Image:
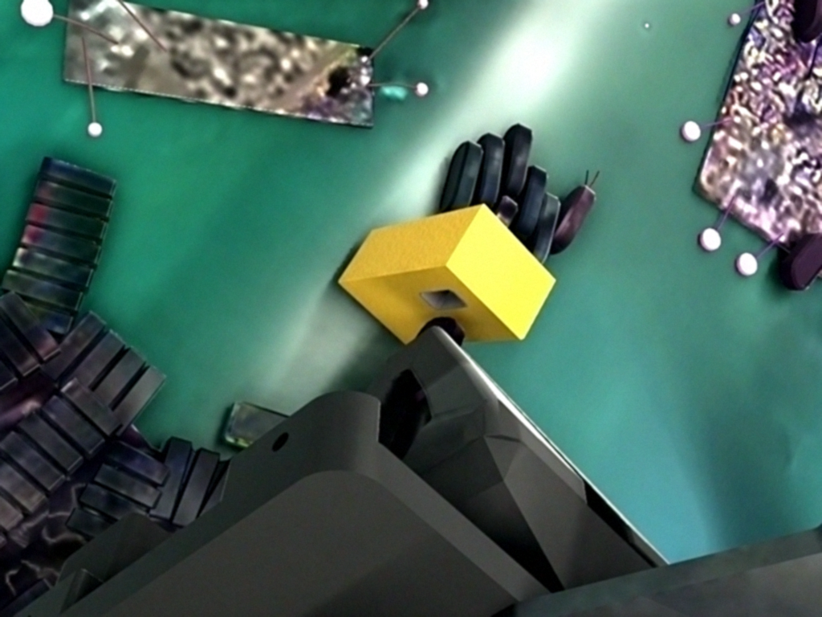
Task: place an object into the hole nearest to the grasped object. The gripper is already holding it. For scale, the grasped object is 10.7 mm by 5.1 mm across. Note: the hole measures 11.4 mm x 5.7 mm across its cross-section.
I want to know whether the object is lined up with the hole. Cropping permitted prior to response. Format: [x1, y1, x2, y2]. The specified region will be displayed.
[390, 250, 500, 360]
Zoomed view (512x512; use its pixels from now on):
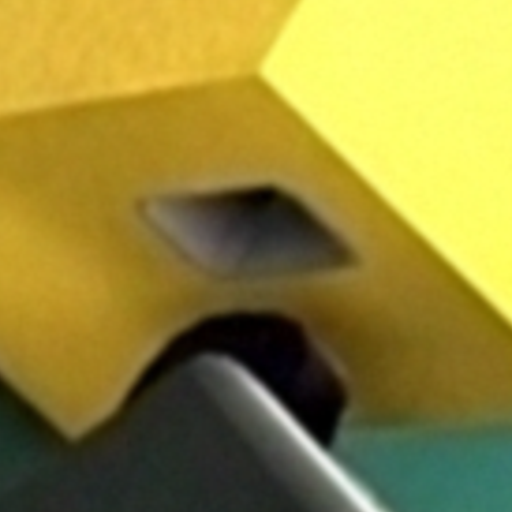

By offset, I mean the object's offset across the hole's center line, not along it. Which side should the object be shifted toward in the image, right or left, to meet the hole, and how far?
Left, 4.0 mm

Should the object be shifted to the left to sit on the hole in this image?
Yes

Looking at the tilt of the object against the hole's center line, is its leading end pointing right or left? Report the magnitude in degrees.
3° right

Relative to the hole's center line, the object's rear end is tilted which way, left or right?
left

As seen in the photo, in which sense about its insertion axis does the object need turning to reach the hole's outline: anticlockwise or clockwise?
anticlockwise

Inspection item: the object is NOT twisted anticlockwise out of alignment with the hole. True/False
True

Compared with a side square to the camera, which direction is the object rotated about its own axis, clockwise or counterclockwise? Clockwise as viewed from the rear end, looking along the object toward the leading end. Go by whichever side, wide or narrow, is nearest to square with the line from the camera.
clockwise

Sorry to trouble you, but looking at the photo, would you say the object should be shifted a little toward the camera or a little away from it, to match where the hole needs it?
toward

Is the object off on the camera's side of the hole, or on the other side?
the other side
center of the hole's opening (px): (246, 233)
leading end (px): (286, 332)
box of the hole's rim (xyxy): [134, 184, 362, 278]
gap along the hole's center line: 1.1 mm
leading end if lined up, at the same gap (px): (235, 251)
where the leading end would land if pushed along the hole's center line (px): (297, 314)
